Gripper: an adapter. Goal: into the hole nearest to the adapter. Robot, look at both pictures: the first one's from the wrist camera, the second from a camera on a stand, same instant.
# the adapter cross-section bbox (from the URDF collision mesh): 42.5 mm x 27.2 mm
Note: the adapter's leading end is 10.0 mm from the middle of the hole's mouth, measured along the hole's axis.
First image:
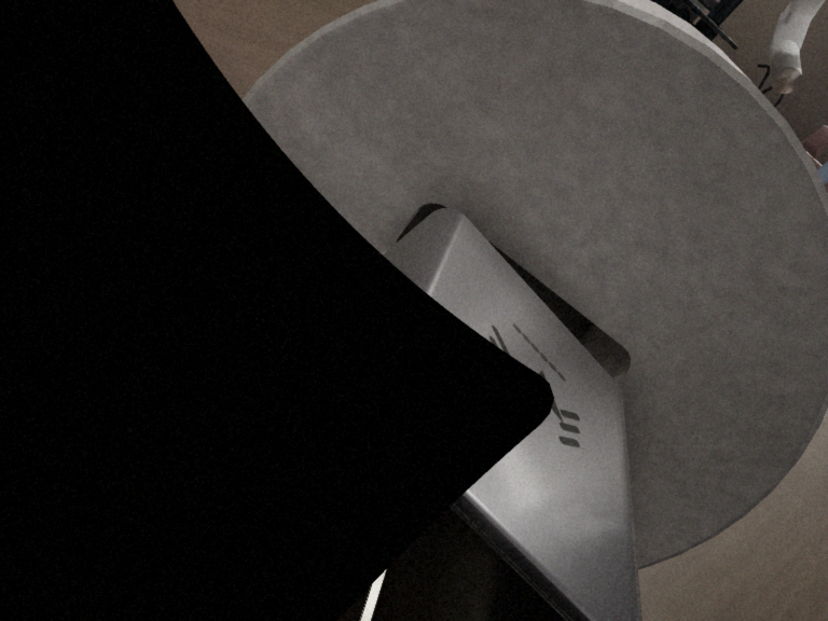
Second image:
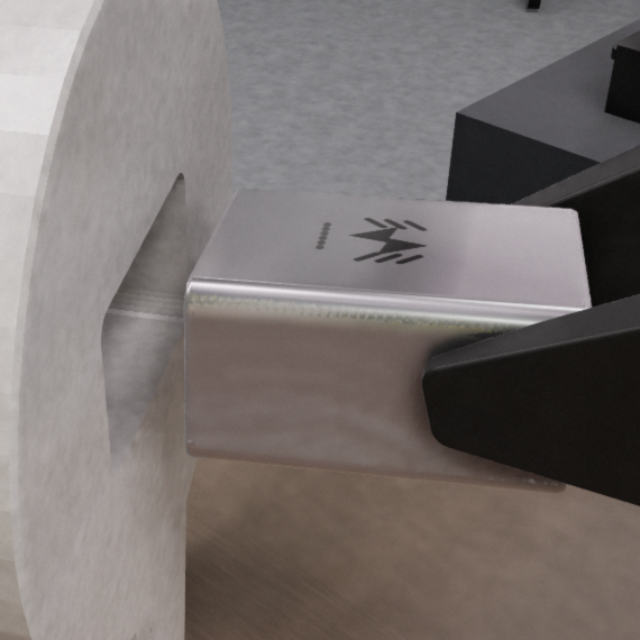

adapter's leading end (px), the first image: [477, 347]
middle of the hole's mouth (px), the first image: [482, 336]
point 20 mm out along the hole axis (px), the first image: [459, 397]
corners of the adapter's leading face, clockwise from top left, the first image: [326, 300], [450, 195], [631, 396], [500, 475]
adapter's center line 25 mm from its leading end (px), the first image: [453, 441]
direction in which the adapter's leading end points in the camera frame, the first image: [0.20, -0.44, 0.88]
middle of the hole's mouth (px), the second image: [150, 318]
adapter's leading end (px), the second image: [211, 315]
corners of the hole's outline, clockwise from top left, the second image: [184, 163], [189, 314], [113, 485], [99, 324]
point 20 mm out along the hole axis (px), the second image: [279, 335]
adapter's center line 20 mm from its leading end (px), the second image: [346, 326]
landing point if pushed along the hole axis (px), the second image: [147, 307]
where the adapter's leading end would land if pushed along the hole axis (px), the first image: [487, 320]

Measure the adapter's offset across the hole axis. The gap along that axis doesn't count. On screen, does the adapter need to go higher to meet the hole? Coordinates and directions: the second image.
No

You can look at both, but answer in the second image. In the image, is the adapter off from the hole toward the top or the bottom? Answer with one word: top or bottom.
top

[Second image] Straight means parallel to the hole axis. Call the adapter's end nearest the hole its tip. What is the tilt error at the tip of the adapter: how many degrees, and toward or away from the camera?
2° toward the camera

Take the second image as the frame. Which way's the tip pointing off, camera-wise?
Toward the camera.

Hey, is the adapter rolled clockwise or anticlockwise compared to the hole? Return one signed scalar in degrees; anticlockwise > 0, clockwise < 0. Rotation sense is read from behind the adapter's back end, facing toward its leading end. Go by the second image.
-11

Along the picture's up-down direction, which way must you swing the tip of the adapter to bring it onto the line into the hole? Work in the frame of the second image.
Upward

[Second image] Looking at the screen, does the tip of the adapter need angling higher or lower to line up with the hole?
Higher

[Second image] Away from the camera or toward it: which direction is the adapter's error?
Toward the camera.

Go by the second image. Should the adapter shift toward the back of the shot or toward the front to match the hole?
Toward the back
